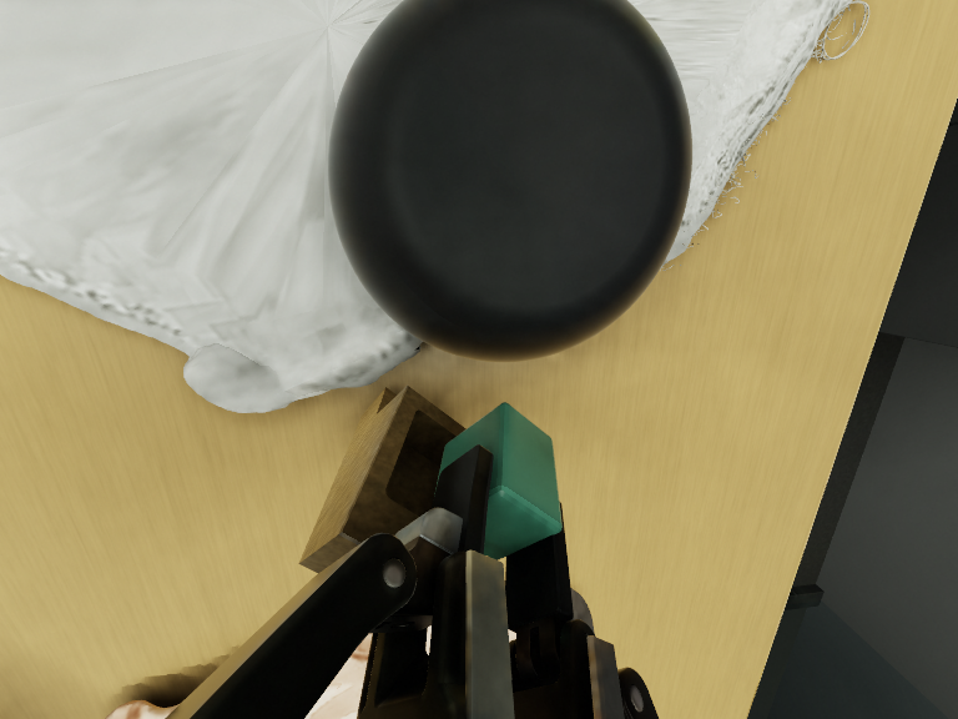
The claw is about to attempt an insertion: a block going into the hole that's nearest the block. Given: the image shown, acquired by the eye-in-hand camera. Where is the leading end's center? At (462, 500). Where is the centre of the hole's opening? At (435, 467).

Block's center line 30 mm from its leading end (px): (516, 468)
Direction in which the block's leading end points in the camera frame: [-0.68, 0.57, 0.46]
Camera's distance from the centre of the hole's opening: 15.5 cm
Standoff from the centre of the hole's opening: 1.7 mm
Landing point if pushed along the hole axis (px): (459, 502)
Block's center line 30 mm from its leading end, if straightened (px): (515, 467)
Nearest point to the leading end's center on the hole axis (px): (437, 465)
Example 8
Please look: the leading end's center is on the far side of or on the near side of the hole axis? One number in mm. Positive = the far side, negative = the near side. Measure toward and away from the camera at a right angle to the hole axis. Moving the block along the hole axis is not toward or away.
1.8
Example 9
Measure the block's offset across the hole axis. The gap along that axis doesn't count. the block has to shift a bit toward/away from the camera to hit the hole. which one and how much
toward, 1.8 mm
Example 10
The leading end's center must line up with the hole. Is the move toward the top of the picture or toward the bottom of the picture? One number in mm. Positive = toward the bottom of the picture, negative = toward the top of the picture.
-16.9
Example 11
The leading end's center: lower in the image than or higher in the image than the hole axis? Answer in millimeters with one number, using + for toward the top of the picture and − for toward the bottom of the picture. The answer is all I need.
-16.9
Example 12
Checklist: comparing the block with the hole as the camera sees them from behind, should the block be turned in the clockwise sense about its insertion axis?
Yes
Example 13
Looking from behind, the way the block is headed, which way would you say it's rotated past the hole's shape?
Counterclockwise.
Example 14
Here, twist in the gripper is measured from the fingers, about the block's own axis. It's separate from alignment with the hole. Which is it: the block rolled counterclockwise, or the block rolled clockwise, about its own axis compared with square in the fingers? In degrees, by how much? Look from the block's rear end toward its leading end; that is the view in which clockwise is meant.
Counterclockwise, 2°
